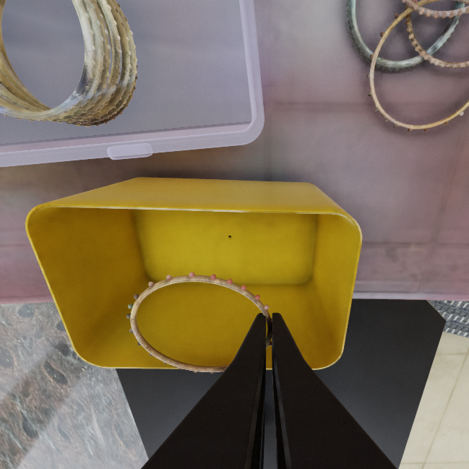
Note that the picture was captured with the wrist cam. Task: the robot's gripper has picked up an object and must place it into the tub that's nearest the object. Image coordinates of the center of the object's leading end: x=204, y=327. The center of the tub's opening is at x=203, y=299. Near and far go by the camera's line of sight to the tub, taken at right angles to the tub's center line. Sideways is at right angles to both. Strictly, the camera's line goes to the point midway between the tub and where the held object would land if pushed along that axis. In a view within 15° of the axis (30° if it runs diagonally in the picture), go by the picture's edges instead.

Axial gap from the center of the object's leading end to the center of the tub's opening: 10.1 mm
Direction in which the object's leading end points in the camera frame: [-0.02, -0.53, 0.85]

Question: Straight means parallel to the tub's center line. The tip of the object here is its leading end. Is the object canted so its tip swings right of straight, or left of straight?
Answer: Left

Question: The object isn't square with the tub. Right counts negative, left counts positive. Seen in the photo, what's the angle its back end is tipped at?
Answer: -3°
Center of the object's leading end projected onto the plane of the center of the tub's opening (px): x=209, y=310
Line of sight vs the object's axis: 51°

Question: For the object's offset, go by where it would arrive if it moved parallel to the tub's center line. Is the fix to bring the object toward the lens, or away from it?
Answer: Toward the lens, 4.7 mm.

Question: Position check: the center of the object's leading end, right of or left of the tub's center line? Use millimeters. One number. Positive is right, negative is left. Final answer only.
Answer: 3.9

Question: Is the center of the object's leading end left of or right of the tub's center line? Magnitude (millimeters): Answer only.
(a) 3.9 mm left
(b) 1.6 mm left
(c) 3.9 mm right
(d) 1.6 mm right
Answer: c

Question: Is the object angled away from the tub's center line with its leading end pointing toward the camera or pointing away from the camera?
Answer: Toward

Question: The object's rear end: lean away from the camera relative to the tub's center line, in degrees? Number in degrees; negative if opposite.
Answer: 7
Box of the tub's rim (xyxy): [20, 205, 363, 368]
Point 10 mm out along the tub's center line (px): x=197, y=315
